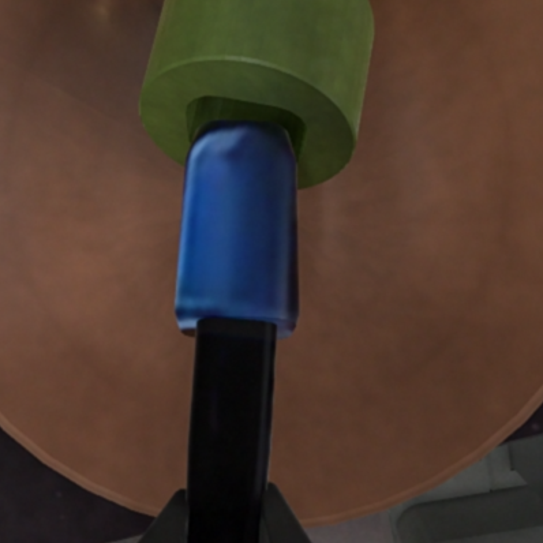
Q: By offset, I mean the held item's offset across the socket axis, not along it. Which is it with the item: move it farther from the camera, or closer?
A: Move it farther from the camera, 7 mm.
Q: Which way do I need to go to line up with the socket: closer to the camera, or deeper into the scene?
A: Deeper into the scene.
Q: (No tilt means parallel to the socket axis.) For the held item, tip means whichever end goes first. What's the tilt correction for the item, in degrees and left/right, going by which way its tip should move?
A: 10° right
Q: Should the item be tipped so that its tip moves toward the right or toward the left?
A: Its tip should move toward the right.
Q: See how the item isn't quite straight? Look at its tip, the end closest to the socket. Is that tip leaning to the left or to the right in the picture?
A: Left
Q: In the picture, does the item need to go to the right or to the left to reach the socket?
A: It needs to go to the right.
